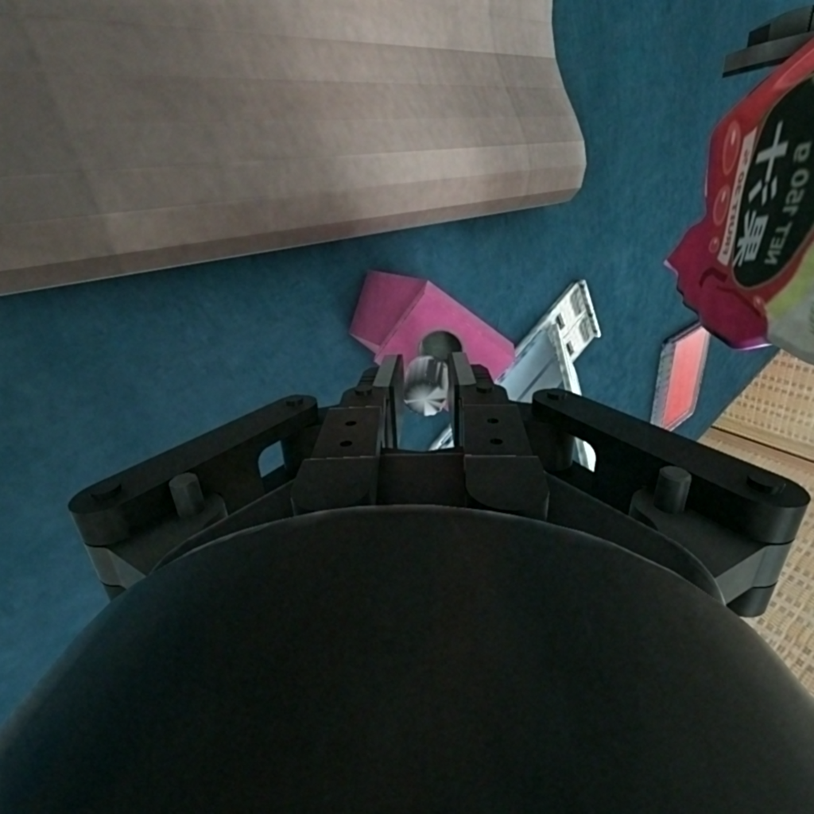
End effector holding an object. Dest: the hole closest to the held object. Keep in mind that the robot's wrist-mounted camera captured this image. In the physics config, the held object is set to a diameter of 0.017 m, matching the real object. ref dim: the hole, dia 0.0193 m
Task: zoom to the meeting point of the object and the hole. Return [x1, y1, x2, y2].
[340, 300, 490, 450]
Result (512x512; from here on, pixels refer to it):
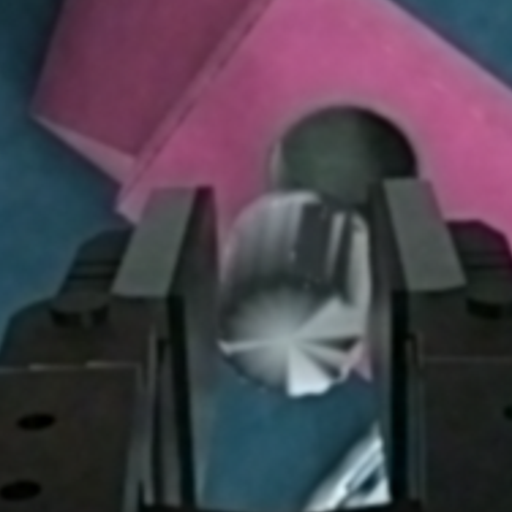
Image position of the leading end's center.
(301, 254)
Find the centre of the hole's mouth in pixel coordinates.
(344, 174)
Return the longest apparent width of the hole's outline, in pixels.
147 px
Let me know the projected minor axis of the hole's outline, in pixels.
133 px
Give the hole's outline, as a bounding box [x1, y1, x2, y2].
[271, 105, 418, 239]
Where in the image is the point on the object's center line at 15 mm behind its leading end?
(290, 324)
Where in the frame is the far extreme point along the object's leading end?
(291, 316)
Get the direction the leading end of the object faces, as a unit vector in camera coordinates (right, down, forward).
[0.12, -0.56, 0.82]
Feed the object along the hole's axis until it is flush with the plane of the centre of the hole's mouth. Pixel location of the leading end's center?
(321, 152)
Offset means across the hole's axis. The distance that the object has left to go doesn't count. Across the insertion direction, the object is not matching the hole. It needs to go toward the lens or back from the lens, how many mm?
Back from the lens, 3 mm.
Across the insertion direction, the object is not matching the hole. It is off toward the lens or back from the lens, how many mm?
Toward the lens, 3 mm.
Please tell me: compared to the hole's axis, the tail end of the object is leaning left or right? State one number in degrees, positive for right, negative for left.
1
